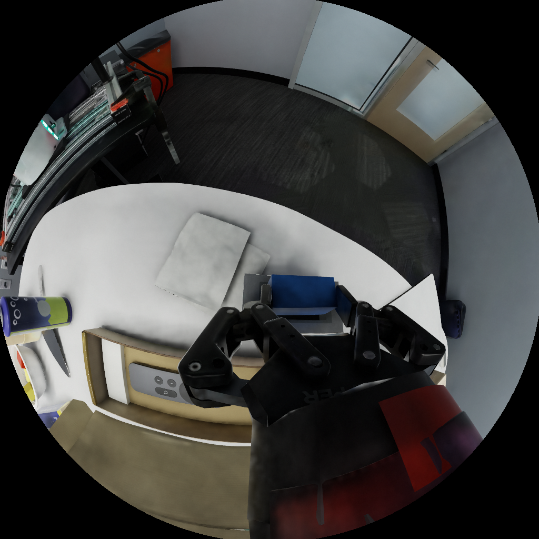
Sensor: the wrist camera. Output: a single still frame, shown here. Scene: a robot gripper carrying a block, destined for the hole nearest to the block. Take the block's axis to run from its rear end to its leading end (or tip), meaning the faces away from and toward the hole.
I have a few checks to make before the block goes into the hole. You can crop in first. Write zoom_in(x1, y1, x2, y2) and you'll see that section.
zoom_in(250, 250, 360, 360)
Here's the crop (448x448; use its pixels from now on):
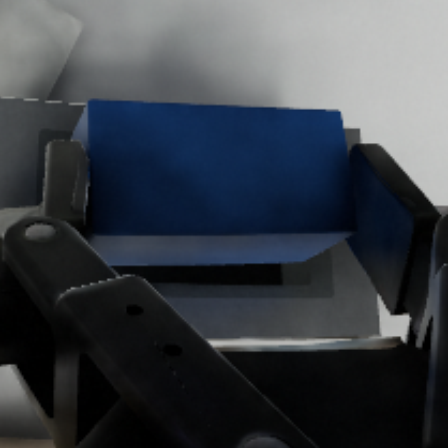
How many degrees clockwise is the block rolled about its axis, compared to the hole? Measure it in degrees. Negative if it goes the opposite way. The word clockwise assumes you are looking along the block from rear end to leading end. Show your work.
Across its leading end, its midline runs from [183, 151] to [192, 265]
Matched to the hole, that would run from [185, 151] to [189, 265]
So it's rolled about 3° counterclockwise
=> -3
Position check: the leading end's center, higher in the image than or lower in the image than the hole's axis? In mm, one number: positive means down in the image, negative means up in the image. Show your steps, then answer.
Leading end at [187, 207], hole at [190, 217]
Gap along the axis ≈ 2.8 mm
Pushed straight in, it lands at [184, 210]
Its miss has a component of 6.4 px up in the image
Scale that way ≈ 3.94 px/mm
Offset = 6.4 / 3.94 = 1.6 mm
=> -1.6
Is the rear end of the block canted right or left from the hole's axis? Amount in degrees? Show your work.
Leading end at [187, 207]
20 mm back along its center line: [216, 181]
If it were straight, that would be at [216, 181]
The difference has a component of 0.0 px left
At about 4.31 px/mm, that's 0.0 / 4.31 = 0.0 mm
Its rear end leans asin(0.0 / 20) = 0° that way
=> 0°
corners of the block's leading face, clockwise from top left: [64, 147], [290, 154], [304, 262], [67, 266]
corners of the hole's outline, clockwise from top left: [63, 143], [302, 161], [312, 285], [60, 278]
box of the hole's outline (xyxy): [60, 143, 312, 285]
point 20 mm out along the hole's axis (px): [219, 192]
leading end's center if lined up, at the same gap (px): [194, 214]
